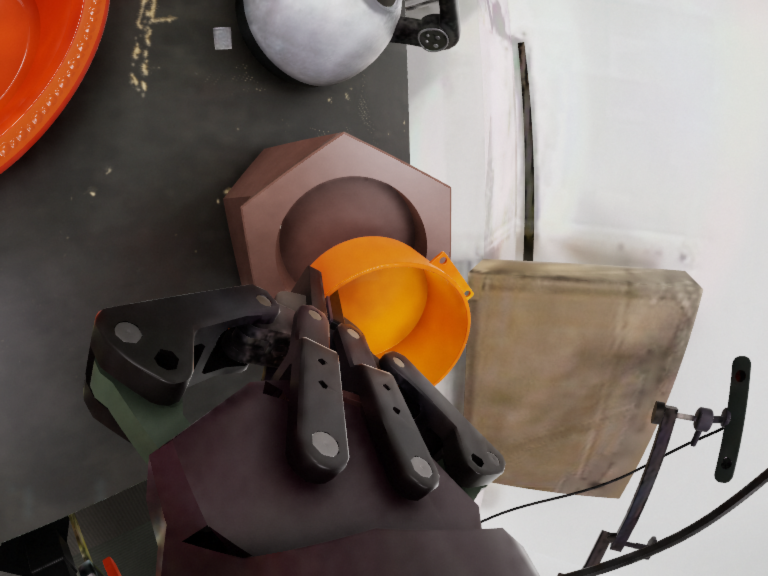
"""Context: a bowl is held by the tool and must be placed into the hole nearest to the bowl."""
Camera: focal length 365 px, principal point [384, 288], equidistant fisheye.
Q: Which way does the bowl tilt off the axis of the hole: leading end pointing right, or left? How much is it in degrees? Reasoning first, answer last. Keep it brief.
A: Leading end at [363, 302]
30 mm back along its center line: [380, 332]
If it were straight, that would be at [372, 329]
The difference has a component of 6.2 px right
At about 2.08 px/mm, that's 6.2 / 2.08 = 3.0 mm
Its rear end leans asin(3.0 / 30) = 6° that way, so its leading end points left
Answer: Left, 6 deg
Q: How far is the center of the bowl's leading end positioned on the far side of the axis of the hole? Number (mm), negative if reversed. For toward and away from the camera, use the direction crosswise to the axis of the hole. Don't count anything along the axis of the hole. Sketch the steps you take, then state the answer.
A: Leading end at [363, 302], hole at [352, 253]
Gap along the axis ≈ 13.6 mm
Pushed straight in, it lands at [360, 292]
Its miss has a component of 39.0 px farther from the camera
Scale that way ≈ 1.62 px/mm
Offset = 39.0 / 1.62 = 24.1 mm
Answer: 24.1
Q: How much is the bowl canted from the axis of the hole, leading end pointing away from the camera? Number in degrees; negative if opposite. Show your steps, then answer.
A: Leading end at [363, 302]
30 mm back along its center line: [380, 332]
If it were straight, that would be at [372, 329]
The difference has a component of 6.2 px farther from the camera
At about 1.77 px/mm, that's 6.2 / 1.77 = 3.5 mm
Its rear end leans asin(3.5 / 30) = 7° that way, so its leading end points closer to the camera
Answer: -7
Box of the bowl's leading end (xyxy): [294, 236, 427, 357]
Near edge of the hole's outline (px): [329, 179]
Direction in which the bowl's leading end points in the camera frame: [-0.31, -0.46, 0.83]
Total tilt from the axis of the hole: 9 deg
